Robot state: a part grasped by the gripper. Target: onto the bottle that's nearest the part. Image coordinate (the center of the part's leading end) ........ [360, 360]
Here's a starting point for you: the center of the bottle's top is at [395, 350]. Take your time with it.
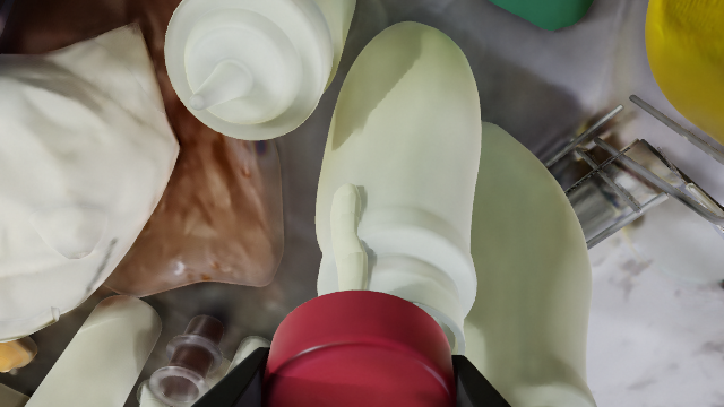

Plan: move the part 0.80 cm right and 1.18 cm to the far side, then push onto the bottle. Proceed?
No. Swing the part's tail end 2° to the far side, pivoting on its leading end. Then make that move, and push it straight on.
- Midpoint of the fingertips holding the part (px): [360, 373]
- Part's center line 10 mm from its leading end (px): [358, 399]
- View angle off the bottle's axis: 48°
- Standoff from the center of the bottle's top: 1.37 cm
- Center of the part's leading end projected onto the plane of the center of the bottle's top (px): [363, 314]
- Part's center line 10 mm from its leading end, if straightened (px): [358, 400]
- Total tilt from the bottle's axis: 2°
